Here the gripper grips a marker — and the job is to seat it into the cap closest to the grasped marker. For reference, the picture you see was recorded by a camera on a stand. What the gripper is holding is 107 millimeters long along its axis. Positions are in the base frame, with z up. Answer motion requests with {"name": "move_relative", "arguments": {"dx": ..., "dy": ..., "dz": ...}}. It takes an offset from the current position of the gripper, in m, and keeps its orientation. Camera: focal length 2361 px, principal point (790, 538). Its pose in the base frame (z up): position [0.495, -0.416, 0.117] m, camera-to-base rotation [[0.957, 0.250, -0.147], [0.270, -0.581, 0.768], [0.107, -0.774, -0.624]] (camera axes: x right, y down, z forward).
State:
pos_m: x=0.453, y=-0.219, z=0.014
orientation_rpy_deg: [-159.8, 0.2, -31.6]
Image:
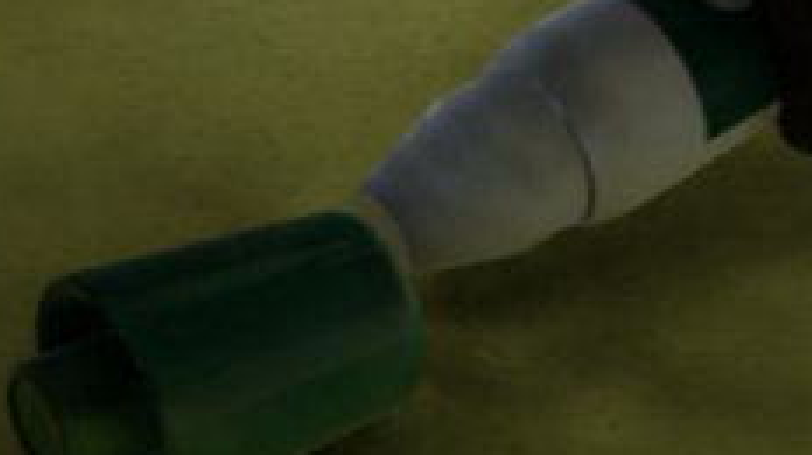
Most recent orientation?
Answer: [-159.8, 0.2, -31.6]
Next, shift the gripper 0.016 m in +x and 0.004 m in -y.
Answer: {"name": "move_relative", "arguments": {"dx": 0.016, "dy": -0.004, "dz": 0.000}}
